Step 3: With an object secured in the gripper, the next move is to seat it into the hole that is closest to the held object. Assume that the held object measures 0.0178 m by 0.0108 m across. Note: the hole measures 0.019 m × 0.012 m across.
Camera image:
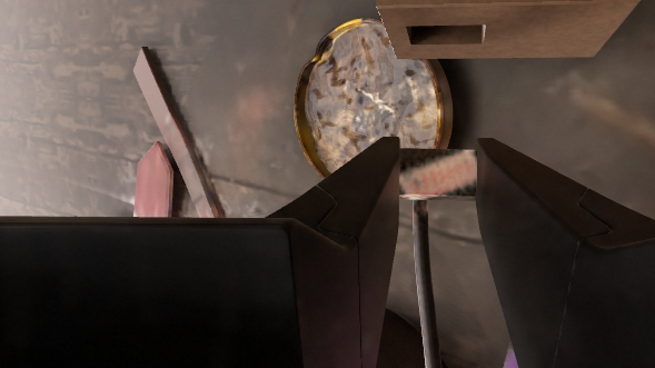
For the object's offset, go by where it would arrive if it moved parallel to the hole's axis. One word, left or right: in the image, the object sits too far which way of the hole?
left
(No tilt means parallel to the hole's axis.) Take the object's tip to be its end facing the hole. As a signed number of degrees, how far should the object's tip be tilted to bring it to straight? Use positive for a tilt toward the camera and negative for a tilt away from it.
+4°
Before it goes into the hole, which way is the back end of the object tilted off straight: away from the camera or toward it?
The back end is tilted 4° toward the camera.
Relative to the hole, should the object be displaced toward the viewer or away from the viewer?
Away from the viewer
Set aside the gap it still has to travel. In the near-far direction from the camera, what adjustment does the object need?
Move it farther from the camera.
